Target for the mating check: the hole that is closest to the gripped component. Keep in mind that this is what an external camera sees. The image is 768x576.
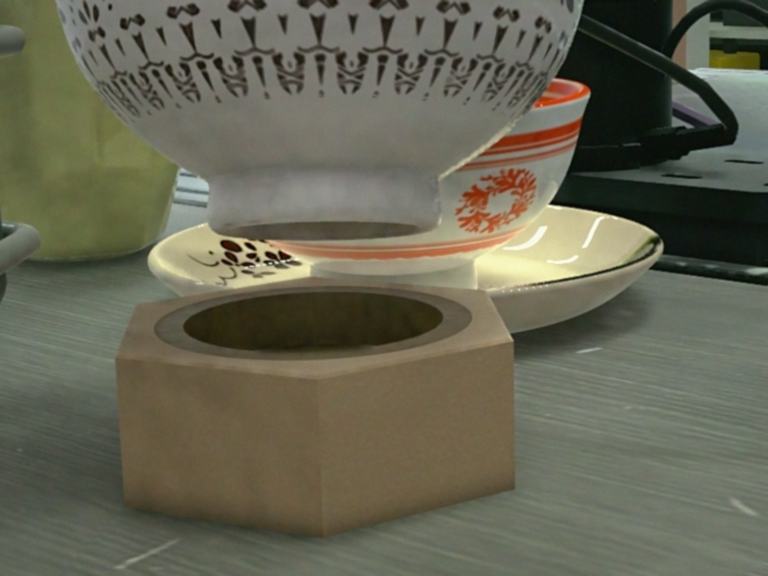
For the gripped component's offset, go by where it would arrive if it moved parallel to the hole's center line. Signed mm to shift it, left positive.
3.0 mm
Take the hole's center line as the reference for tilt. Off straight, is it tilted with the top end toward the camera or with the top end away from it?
Top away
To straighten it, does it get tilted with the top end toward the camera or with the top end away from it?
Top toward
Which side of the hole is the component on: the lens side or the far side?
the lens side
